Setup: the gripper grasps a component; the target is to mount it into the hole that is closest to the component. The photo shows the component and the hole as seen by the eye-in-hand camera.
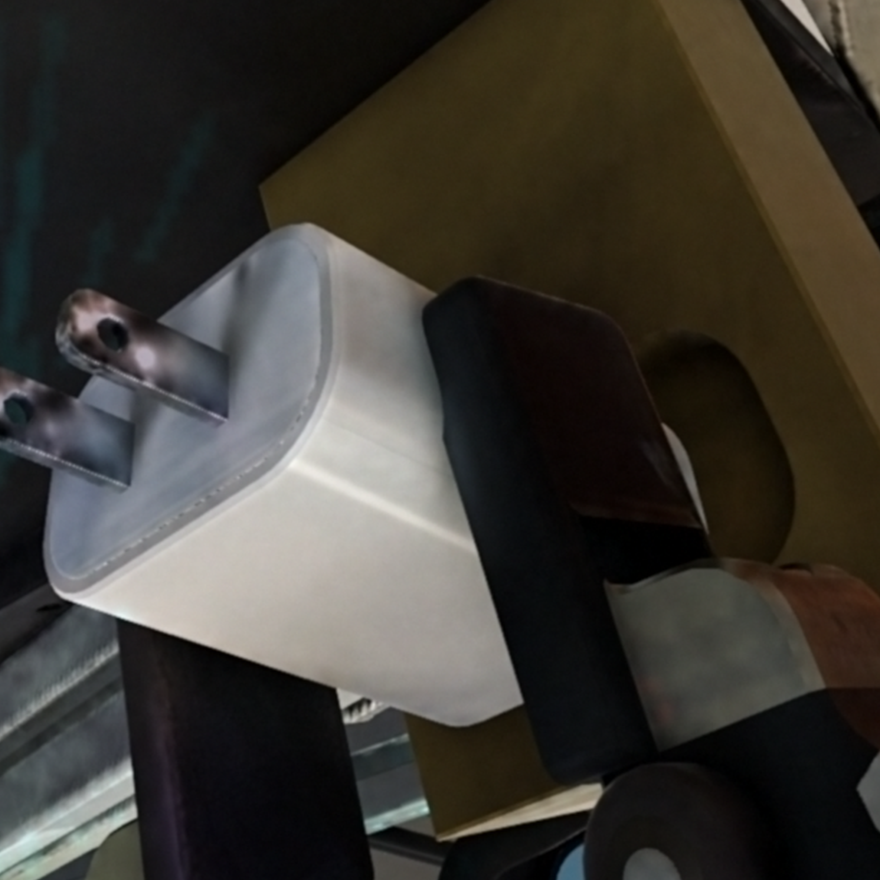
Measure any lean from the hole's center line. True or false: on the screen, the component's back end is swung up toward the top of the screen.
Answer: True

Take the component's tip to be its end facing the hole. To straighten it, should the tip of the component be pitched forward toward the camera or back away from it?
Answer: The tip should be pitched back away from the camera.

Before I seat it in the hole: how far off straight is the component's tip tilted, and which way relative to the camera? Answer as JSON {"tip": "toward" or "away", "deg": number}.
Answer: {"tip": "toward", "deg": 8.2}

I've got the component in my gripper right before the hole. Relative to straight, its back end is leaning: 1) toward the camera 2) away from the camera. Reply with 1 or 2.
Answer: 2

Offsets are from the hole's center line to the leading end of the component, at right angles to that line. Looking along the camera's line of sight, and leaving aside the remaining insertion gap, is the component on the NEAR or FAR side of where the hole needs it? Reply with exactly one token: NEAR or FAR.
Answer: NEAR

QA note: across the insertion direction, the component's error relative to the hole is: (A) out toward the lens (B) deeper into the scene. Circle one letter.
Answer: A

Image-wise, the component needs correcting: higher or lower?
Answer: Higher
